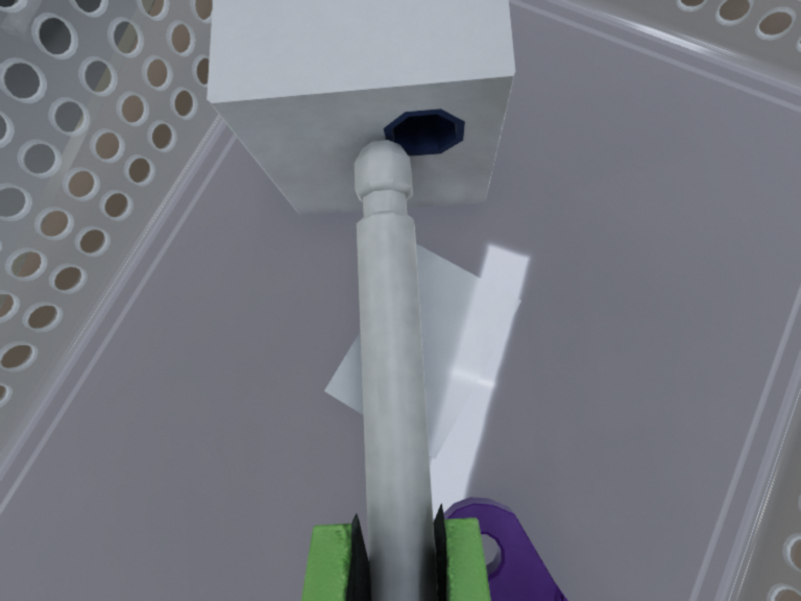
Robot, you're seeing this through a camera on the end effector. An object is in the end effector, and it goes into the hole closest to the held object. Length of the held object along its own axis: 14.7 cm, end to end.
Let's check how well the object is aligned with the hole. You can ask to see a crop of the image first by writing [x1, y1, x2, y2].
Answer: [250, 40, 540, 330]
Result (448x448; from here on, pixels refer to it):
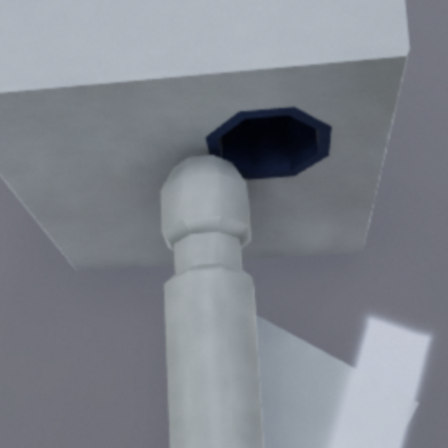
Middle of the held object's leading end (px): (204, 169)
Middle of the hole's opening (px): (269, 146)
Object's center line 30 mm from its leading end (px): (214, 373)
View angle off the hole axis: 58°
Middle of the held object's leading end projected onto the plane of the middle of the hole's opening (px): (203, 159)
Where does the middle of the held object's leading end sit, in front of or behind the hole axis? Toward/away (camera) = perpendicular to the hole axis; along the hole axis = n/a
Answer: Behind
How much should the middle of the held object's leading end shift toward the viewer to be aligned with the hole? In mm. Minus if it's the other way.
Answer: +2
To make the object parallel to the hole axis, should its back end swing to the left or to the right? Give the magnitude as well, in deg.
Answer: Left, 1°
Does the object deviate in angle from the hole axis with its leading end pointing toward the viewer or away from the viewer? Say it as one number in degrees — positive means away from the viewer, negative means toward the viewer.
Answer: -1
